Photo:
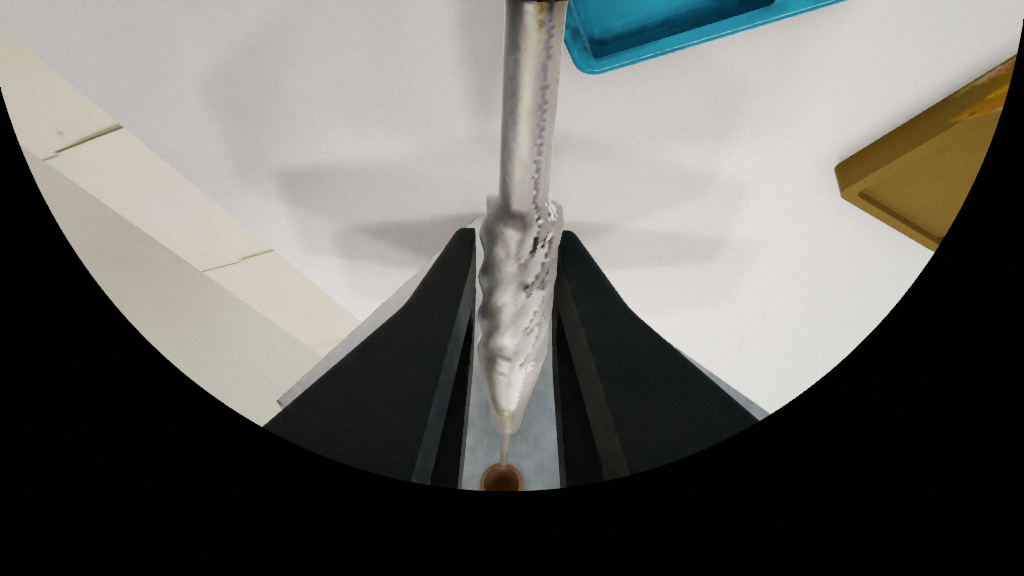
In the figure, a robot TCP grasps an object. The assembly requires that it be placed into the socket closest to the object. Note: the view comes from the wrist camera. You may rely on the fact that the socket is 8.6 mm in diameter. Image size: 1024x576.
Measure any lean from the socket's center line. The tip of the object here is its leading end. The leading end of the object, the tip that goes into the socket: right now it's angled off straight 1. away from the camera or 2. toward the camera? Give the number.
2
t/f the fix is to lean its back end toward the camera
true
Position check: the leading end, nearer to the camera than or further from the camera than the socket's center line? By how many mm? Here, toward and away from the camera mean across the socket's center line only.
5 mm further
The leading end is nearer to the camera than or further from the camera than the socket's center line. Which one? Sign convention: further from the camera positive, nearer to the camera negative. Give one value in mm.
5
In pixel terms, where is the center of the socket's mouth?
[501, 484]
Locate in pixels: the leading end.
[503, 462]
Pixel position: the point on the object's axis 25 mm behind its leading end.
[507, 405]
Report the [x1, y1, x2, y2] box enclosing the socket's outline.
[483, 466, 519, 501]
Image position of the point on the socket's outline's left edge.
[483, 482]
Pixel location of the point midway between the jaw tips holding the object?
[514, 254]
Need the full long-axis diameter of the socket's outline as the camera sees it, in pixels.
35
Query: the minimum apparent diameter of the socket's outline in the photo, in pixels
35
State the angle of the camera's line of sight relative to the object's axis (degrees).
29
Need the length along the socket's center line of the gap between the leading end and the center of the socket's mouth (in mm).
2
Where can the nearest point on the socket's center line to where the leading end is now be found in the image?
[501, 481]
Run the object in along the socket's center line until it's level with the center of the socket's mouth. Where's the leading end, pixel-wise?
[503, 464]
